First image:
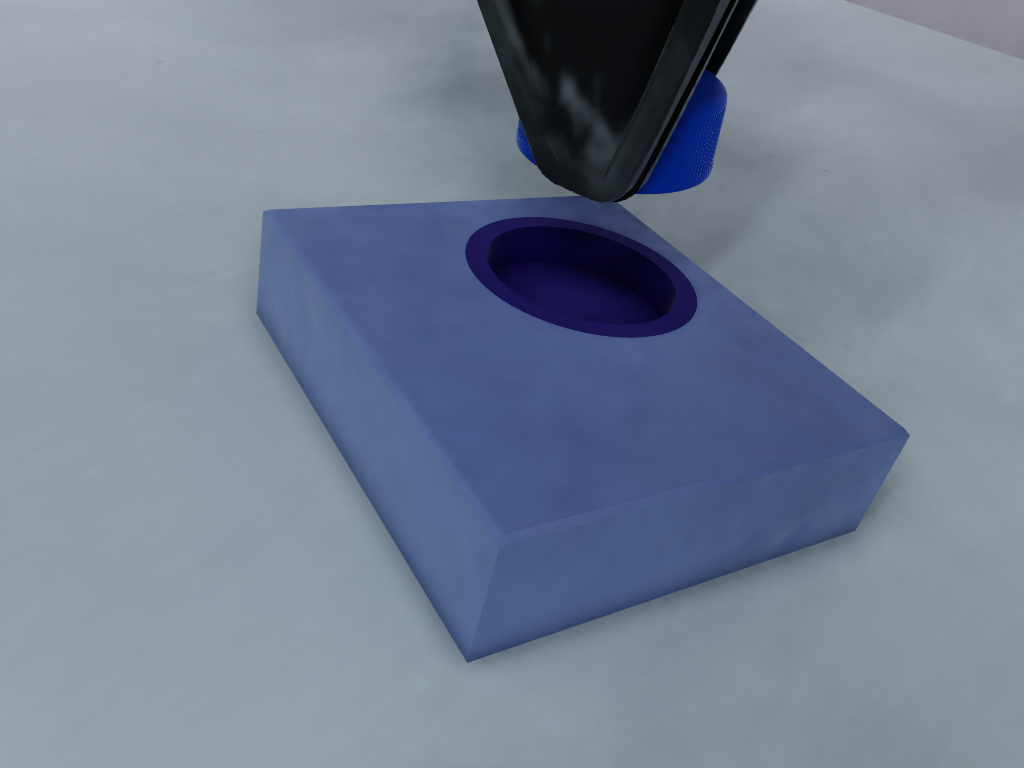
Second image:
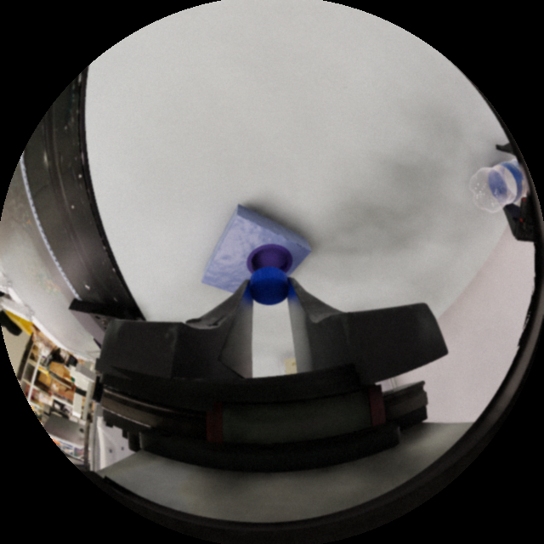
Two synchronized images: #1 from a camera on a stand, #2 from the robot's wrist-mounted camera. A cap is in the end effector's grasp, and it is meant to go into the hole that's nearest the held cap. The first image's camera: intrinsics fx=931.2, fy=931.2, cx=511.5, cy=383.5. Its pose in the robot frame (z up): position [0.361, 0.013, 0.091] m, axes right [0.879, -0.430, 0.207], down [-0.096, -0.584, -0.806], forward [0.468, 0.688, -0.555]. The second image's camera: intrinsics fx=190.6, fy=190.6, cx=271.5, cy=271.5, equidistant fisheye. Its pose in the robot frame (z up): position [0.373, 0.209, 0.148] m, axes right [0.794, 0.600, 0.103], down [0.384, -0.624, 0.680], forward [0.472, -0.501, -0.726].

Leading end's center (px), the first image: (613, 151)
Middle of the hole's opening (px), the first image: (582, 271)
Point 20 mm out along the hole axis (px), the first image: (613, 162)
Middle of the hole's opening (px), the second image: (269, 263)
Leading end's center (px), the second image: (269, 281)
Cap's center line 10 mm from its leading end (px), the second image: (269, 290)
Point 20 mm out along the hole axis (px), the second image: (272, 279)
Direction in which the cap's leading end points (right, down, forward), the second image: [-0.03, -0.63, 0.77]
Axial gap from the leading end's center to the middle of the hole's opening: 22.6 mm
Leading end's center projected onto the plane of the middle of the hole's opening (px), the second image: (266, 263)
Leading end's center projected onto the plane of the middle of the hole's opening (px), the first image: (577, 277)
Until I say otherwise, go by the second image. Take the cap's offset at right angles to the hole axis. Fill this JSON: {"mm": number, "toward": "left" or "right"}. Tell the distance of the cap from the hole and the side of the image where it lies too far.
{"mm": 2.7, "toward": "left"}
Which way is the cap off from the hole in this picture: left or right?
left
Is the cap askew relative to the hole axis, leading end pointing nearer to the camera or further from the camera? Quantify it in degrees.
Further, 4°
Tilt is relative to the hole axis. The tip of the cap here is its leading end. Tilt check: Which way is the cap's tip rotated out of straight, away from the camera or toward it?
The tip is rotated 4° away from the camera.
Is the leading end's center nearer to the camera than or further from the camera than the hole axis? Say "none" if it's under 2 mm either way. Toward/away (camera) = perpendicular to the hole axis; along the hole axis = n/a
none
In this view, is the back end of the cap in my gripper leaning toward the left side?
Yes
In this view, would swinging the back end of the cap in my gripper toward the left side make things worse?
Yes
